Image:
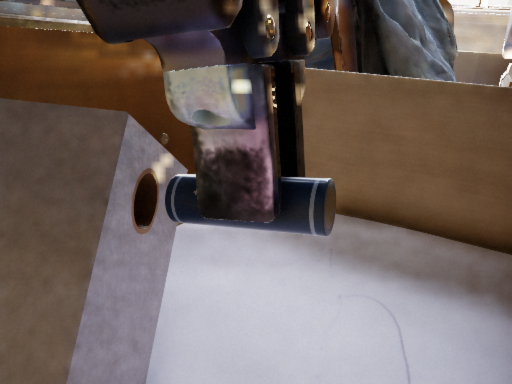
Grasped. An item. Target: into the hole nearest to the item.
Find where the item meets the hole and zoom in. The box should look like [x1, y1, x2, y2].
[60, 60, 340, 340]
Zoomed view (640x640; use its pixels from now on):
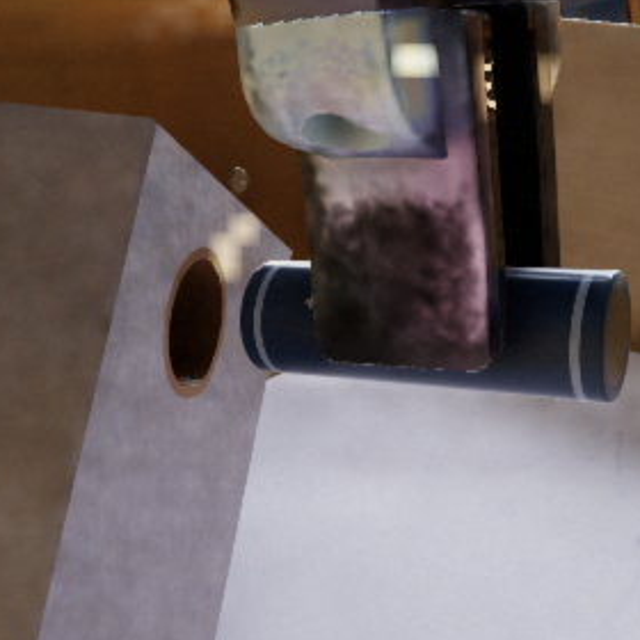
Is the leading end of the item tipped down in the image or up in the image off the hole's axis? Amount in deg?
Down, 3 degrees
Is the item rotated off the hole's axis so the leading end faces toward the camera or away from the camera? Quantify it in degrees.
Away, 15 degrees
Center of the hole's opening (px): x=197, y=324
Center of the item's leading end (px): x=263, y=316
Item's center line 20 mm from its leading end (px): x=398, y=325
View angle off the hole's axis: 67 degrees
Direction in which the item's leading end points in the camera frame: [-0.91, -0.05, 0.42]
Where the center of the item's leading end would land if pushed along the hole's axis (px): x=198, y=307
